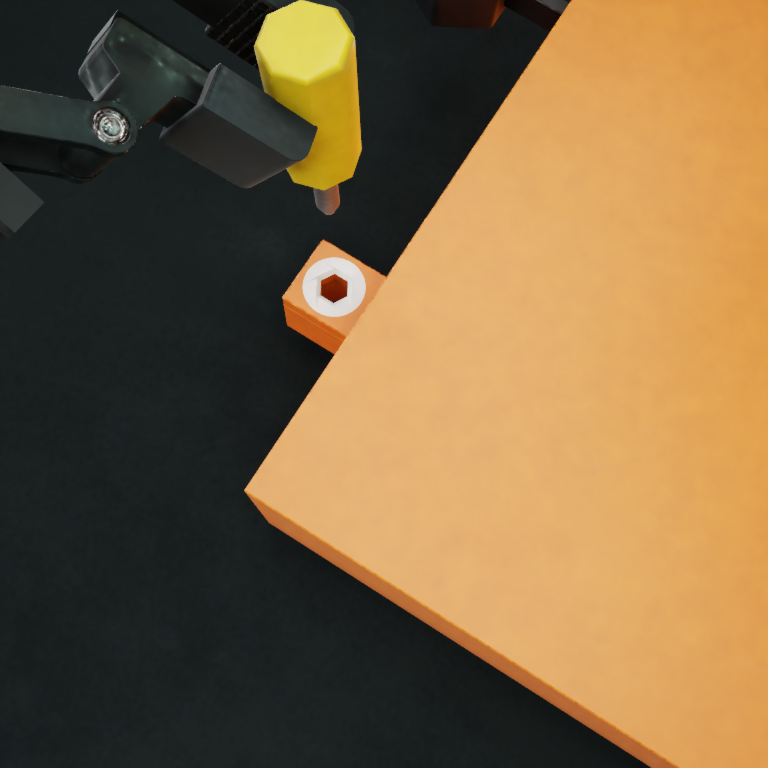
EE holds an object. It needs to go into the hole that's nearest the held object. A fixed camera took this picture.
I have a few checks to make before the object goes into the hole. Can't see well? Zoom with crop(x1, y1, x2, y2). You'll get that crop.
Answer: crop(180, 140, 410, 370)
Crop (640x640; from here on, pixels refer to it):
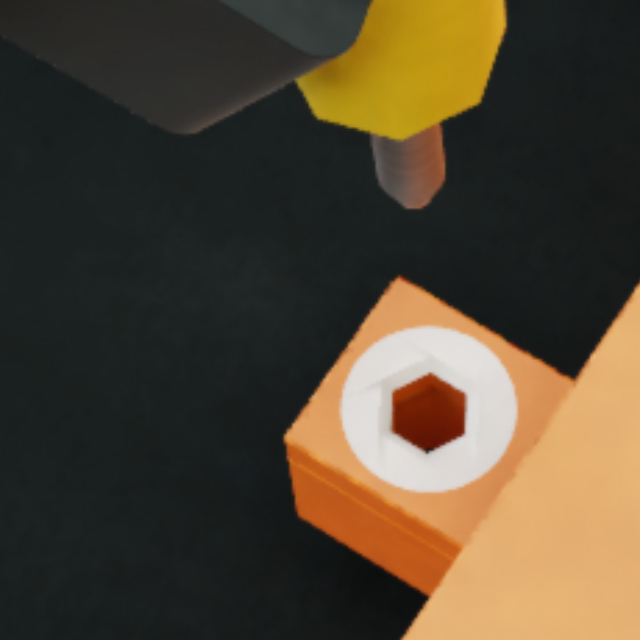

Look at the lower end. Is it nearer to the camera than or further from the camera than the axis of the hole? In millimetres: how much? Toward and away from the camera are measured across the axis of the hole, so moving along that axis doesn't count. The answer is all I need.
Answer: 6.6 mm further

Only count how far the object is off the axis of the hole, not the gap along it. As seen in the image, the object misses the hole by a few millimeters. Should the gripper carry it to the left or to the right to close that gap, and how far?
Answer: To the right, 0.9 mm

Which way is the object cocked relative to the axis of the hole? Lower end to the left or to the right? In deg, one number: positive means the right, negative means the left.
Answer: +3.5

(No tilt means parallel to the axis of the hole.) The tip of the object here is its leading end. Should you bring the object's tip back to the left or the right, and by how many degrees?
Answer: The left, 3.5°
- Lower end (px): [415, 196]
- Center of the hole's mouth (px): [428, 408]
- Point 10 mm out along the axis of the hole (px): [428, 365]
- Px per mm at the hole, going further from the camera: 11.0
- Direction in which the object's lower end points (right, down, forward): [0.01, 0.27, 0.96]

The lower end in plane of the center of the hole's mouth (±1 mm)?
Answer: No
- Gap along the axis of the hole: 27.7 mm
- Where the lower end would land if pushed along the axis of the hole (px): [417, 336]
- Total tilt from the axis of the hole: 3.7°
